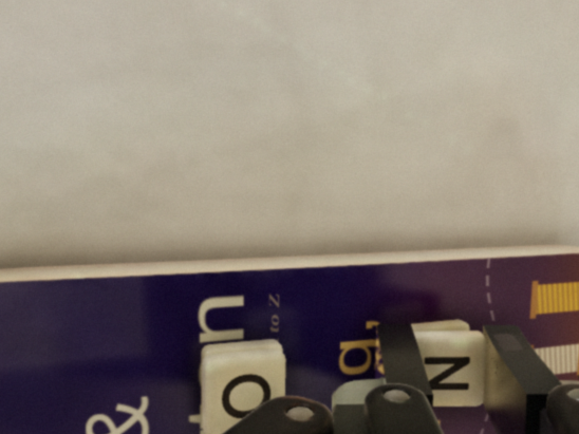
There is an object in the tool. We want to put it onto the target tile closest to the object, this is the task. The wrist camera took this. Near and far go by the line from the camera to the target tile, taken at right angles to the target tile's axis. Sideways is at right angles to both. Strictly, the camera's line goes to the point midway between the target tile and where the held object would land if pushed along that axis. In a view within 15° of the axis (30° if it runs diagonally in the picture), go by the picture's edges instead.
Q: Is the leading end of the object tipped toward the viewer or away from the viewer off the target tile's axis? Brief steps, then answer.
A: Leading end at (443, 365)
10 mm back along its center line: (450, 384)
If it were straight, that would be at (465, 379)
The difference has a component of 8.4 px toward the viewer
At about 3.38 px/mm, that's 8.4 / 3.38 = 2.5 mm
Its tail end leans asin(2.5 / 10) = 14° that way, so its leading end points away from the viewer
=> away

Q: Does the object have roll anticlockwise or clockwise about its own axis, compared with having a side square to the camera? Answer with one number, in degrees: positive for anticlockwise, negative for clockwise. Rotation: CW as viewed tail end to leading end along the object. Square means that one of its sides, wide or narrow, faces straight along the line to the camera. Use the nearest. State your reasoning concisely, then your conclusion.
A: Across its leading end, its midline runs from (406, 365) to (481, 365)
Square to the camera, that would run from (407, 376) to (480, 353)
So it's rolled about 19° clockwise
=> -19

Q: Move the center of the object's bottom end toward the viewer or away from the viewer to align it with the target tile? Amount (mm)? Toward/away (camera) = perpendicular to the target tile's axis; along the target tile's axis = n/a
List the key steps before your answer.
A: Leading end at (443, 365), target tile at (438, 361)
Gap along the axis ≈ 6.2 mm
Pushed straight on, it lands at (431, 357)
Its miss has a component of 8.1 px toward the viewer
Scale that way ≈ 3.15 px/mm
Offset = 8.1 / 3.15 = 2.6 mm
=> away, 2.6 mm
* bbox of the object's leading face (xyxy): [405, 329, 483, 399]
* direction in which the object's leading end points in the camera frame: [0.03, -0.26, 0.97]
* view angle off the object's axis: 28°
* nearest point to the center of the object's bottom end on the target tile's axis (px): (451, 369)
